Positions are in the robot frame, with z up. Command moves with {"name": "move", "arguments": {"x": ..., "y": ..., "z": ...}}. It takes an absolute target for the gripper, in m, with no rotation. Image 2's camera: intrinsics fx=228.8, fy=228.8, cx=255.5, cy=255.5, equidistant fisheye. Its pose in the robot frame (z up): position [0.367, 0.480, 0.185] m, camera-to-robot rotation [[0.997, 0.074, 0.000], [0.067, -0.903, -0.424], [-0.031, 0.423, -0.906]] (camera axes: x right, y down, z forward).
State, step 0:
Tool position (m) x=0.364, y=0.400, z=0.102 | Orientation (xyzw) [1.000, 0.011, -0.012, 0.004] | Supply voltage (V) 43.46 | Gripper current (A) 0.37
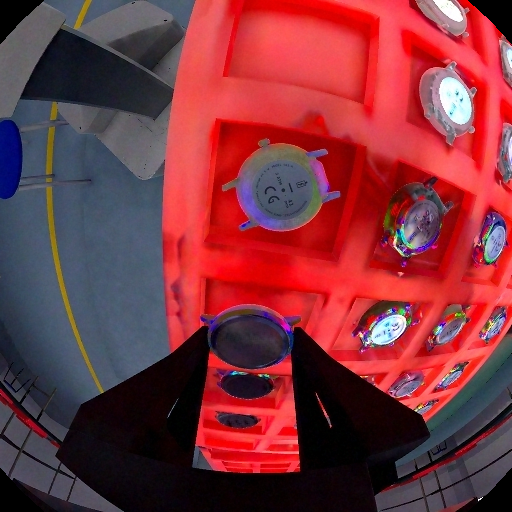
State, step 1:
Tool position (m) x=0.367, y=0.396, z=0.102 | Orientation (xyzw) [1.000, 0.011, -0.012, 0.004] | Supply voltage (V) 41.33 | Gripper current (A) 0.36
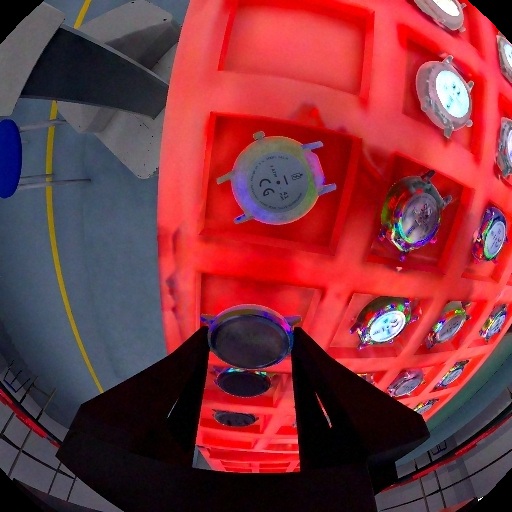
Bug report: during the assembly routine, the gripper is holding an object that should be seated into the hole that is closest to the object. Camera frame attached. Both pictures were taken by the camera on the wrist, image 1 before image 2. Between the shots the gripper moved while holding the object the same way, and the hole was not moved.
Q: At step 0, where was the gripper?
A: x=0.364, y=0.400, z=0.102

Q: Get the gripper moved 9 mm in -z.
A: {"name": "move", "arguments": {"x": 0.367, "y": 0.396, "z": 0.093}}

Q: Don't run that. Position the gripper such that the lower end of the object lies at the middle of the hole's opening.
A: {"name": "move", "arguments": {"x": 0.368, "y": 0.392, "z": 0.090}}
